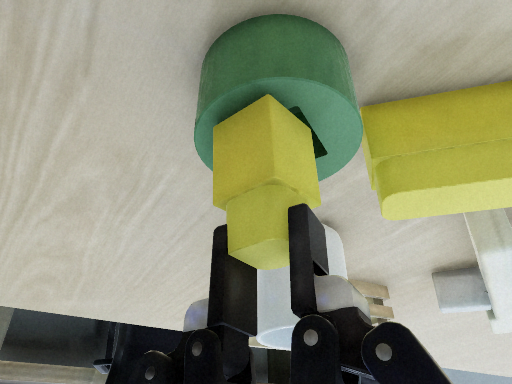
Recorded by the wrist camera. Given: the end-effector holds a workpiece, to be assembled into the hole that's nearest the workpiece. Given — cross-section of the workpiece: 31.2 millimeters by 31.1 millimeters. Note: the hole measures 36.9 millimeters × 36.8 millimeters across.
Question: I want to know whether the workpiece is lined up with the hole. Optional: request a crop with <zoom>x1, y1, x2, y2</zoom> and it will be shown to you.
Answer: <zoom>120, 0, 430, 310</zoom>
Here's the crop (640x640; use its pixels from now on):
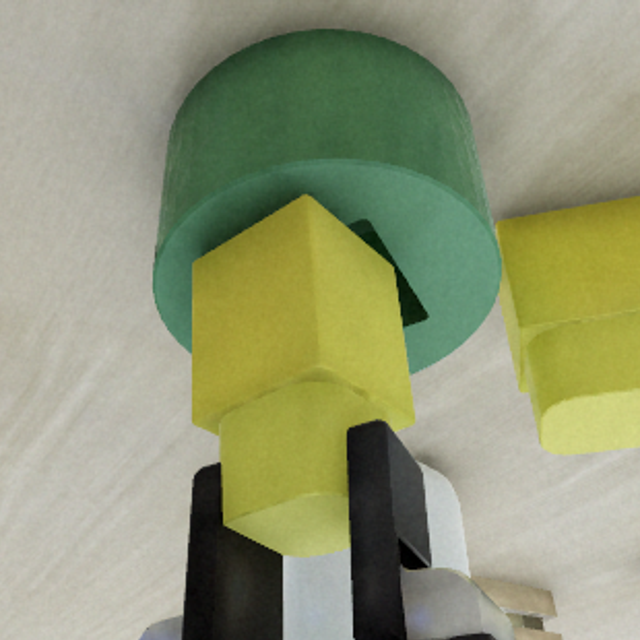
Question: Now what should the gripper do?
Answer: Swing the workpiece's back end 5° to the near side, pivoting on its leading end. Roll it 11° clockwise, as seen from its back end. Move the workpiece 7 mm right and 14 mm to the far side. Then slide it straight in.
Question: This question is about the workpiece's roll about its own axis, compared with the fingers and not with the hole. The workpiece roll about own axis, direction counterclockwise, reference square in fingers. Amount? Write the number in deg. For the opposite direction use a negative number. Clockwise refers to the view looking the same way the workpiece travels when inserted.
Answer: 11
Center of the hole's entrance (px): [325, 298]
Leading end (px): [294, 265]
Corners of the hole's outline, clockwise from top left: [213, 278], [367, 216], [430, 318], [293, 363]
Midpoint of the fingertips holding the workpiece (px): [307, 466]
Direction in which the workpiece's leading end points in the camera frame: [-0.05, -0.88, 0.48]
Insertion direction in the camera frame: [-0.01, -0.83, 0.55]
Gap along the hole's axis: 2 mm
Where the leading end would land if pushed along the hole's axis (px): [294, 258]
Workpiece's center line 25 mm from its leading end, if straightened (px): [296, 360]
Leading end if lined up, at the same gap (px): [326, 305]
